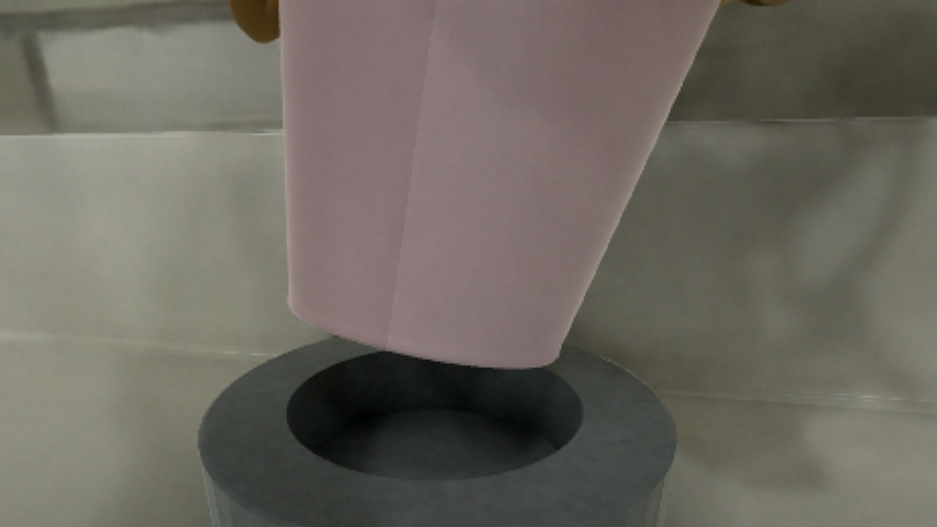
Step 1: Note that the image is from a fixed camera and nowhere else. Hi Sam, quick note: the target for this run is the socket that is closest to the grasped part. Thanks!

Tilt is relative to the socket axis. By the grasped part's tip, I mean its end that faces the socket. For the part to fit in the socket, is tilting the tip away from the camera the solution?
Yes

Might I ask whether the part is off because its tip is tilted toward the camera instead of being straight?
Yes

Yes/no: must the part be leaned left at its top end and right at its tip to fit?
yes

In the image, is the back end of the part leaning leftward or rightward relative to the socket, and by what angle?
Rightward, 12°

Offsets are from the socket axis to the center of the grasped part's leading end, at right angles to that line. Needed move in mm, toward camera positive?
2.4 mm

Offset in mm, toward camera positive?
-2.4 mm

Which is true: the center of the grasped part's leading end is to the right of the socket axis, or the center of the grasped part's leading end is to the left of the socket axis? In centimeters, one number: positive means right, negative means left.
-0.22

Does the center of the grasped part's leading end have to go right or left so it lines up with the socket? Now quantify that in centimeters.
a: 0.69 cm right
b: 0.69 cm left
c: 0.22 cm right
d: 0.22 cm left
c
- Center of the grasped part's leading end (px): (423, 325)
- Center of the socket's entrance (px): (432, 398)
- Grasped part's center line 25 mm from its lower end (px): (442, 228)
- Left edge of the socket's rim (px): (289, 400)
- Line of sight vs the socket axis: 64°
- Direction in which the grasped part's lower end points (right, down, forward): [-0.19, 0.95, 0.26]
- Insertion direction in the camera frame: [0.03, 0.92, 0.39]
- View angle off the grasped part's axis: 79°
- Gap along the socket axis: 2.00 cm
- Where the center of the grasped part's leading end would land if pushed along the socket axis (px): (424, 394)
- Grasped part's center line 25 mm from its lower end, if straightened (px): (421, 228)
